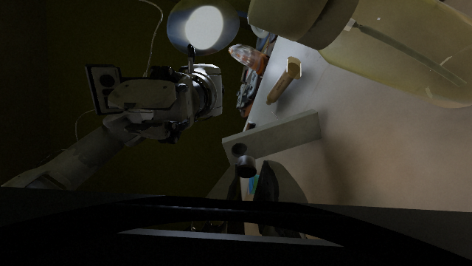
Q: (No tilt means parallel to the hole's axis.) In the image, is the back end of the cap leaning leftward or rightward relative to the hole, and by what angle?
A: Leftward, 10.3°
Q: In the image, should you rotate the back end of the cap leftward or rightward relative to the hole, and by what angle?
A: Rightward, 10.3°
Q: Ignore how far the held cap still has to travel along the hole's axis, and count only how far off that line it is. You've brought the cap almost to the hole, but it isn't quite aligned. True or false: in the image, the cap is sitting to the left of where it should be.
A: False
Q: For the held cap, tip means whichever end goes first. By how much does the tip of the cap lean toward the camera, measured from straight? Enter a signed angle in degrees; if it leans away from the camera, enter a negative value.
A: 21.1°
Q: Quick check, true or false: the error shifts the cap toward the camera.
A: True
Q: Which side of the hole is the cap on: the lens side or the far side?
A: the lens side
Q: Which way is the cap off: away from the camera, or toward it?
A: toward
